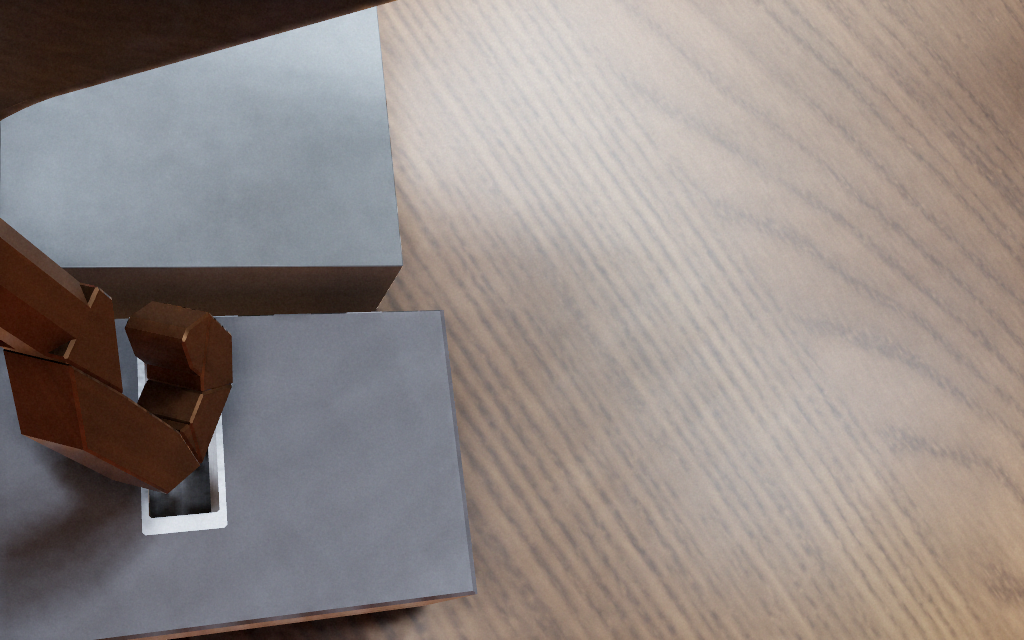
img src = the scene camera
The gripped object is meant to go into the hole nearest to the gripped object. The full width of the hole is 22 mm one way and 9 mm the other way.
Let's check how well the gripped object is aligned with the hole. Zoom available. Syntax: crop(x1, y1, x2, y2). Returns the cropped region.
crop(0, 80, 560, 640)
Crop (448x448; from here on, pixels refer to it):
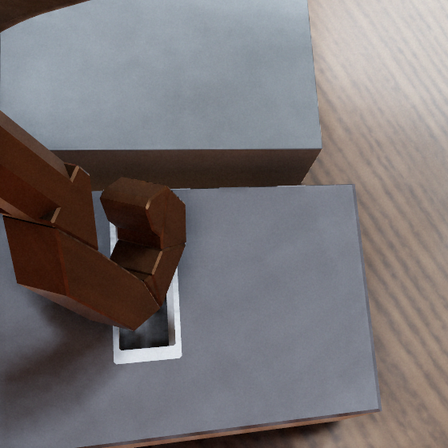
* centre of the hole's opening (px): (145, 283)
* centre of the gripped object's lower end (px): (152, 270)
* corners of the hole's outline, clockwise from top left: (115, 222), (169, 220), (175, 345), (119, 350)
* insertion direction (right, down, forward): [-0.32, 0.31, 0.90]
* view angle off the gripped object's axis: 31°
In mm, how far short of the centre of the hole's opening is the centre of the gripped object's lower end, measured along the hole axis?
Hard to tell from nearly end-on: probably 0 to 13 mm. A look from the side would help.
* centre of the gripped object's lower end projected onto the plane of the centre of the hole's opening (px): (150, 283)
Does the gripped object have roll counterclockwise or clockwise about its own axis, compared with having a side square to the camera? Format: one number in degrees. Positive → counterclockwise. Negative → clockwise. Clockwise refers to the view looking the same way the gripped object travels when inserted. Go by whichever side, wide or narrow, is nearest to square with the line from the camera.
19
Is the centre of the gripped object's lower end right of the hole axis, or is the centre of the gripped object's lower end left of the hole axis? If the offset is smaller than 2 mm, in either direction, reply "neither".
neither
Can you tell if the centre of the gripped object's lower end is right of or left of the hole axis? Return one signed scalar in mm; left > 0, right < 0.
-0.9
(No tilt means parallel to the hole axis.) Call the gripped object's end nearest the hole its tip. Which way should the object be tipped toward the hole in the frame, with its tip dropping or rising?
rising
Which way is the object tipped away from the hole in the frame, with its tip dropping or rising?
dropping
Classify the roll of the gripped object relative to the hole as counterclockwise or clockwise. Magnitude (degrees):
clockwise, 24°
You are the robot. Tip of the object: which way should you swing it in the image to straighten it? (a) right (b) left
b
